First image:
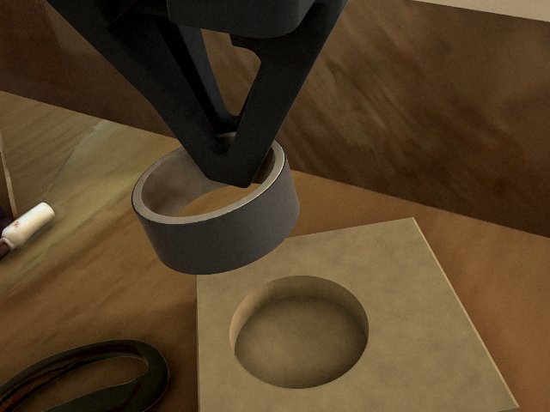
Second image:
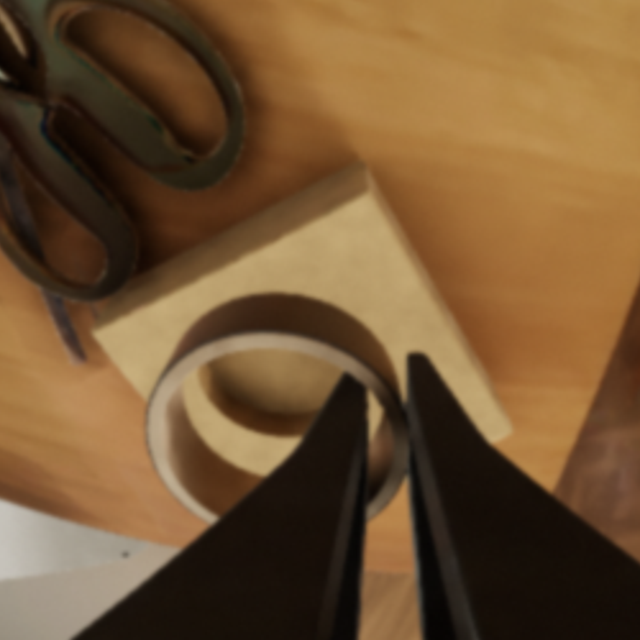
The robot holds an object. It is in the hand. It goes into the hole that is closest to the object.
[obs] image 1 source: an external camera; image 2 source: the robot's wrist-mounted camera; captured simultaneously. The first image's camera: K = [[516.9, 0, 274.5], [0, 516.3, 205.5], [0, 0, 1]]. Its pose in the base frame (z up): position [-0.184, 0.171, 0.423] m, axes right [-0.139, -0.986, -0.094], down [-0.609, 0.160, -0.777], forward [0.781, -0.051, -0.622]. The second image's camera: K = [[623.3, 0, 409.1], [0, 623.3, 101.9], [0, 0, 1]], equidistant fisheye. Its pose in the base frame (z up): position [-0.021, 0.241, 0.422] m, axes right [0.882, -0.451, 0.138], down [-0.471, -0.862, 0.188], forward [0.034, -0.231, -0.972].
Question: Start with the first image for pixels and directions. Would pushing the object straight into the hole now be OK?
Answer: No. Swing the object's tail end 8° right and 3° towards the camera, pivoting on its leading end. Shift the object 17.1 mm right and 12.3 mm towards the camera. Then slide it straight in.
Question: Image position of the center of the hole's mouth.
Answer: (298, 326)
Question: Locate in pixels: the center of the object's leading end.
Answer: (226, 221)
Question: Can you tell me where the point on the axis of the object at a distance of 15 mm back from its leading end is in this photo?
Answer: (210, 181)
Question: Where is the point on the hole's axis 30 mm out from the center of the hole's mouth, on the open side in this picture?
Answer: (291, 260)
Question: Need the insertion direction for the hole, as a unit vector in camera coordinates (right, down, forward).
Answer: [0.09, 0.78, 0.62]
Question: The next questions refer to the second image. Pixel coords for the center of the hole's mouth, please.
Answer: (282, 373)
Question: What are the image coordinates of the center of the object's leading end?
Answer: (282, 399)
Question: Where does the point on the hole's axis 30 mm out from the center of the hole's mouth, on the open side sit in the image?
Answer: (277, 450)
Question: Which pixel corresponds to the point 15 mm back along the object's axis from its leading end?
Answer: (277, 441)
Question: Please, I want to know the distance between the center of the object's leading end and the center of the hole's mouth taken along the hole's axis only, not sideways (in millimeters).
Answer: 38.0 mm
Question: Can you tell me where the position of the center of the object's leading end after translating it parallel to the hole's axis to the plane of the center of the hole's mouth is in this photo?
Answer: (289, 304)
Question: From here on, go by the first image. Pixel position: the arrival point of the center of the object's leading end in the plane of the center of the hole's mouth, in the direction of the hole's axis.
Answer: (243, 305)
